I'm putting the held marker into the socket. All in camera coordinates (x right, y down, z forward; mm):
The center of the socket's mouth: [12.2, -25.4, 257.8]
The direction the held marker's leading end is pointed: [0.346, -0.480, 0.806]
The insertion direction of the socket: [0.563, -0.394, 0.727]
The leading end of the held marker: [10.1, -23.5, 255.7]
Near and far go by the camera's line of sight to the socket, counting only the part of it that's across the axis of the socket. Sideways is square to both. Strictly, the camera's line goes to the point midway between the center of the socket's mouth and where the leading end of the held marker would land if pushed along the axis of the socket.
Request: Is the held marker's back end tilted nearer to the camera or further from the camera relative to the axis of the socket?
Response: nearer
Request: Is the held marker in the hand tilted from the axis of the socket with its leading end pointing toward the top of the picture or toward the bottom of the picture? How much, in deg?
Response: up, 10°
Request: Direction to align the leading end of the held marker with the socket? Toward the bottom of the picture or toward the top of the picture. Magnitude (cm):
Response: up, 0.03 cm
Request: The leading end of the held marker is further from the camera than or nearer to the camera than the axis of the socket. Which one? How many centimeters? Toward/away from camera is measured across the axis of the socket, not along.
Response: further, 0.06 cm
